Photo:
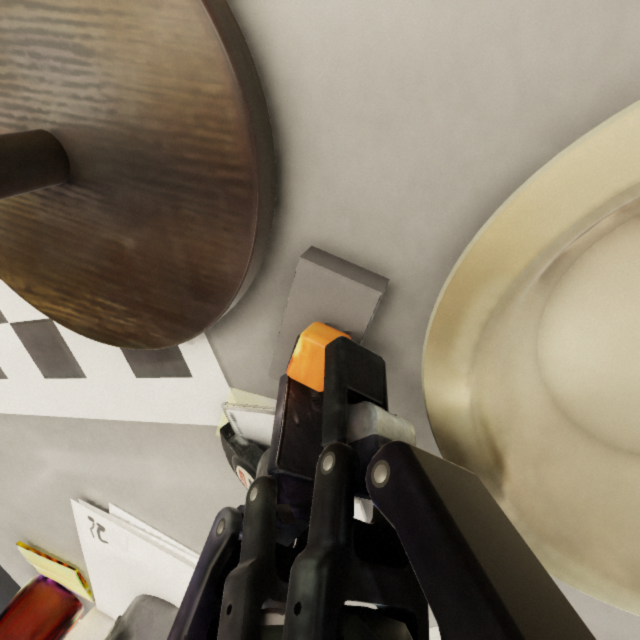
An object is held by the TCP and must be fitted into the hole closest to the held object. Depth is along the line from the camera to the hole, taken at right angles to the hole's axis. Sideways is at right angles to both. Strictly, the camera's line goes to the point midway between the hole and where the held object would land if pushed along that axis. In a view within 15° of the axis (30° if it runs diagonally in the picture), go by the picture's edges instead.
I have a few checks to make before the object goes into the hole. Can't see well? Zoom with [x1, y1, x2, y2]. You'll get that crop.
[260, 240, 440, 420]
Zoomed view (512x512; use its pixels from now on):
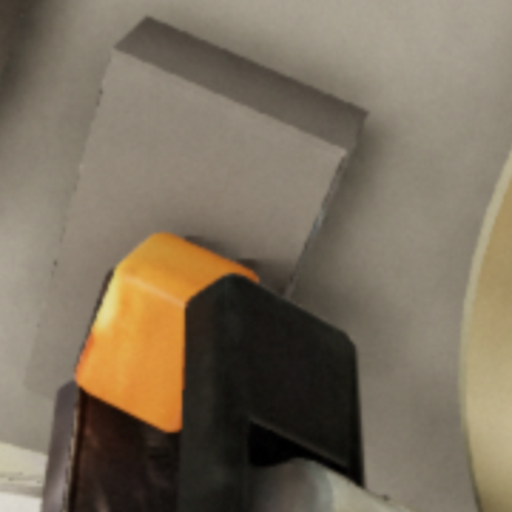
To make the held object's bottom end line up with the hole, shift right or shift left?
left
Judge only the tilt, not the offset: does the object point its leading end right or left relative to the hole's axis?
right
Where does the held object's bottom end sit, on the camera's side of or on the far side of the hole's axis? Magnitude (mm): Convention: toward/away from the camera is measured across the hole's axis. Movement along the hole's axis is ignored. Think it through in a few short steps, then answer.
Leading end at [186, 309], hole at [148, 345]
Gap along the axis ≈ 2.5 mm
Pushed straight in, it lands at [193, 299]
Its miss has a component of 63.3 px towards the camera
Scale that way ≈ 5.66 px/mm
Offset = 63.3 / 5.66 = 11.2 mm
Answer: camera's side, 11.2 mm
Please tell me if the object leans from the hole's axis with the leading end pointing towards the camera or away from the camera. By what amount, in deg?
away, 4 degrees
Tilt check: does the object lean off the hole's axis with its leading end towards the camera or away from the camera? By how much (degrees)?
away, 4 degrees
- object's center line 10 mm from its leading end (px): [151, 342]
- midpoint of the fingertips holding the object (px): [204, 364]
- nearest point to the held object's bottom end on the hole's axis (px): [141, 356]
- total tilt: 10 degrees
